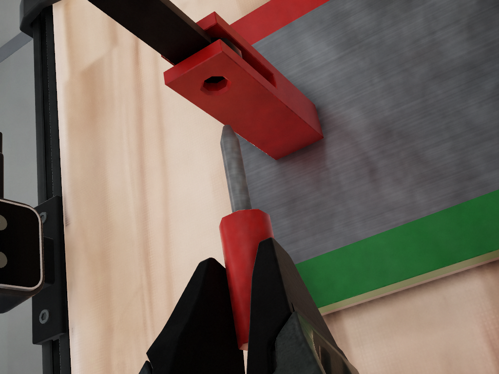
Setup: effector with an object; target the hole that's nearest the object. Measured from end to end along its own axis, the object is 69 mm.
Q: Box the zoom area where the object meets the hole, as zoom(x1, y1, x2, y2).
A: zoom(150, 70, 320, 240)
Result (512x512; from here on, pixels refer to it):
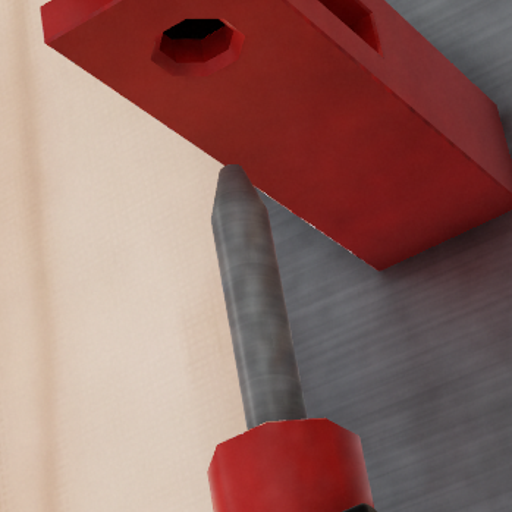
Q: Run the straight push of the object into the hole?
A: Not yet. Move the object 1.1 mm to the left and 6.2 mm toward the viewer. Then guide it straight in.
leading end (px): [230, 168]
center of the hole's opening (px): [197, 47]
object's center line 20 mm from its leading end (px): [260, 334]
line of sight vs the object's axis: 56°
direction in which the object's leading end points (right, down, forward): [-0.17, -0.87, 0.46]
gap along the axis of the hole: 11.6 mm
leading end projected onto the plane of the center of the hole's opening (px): [214, 80]
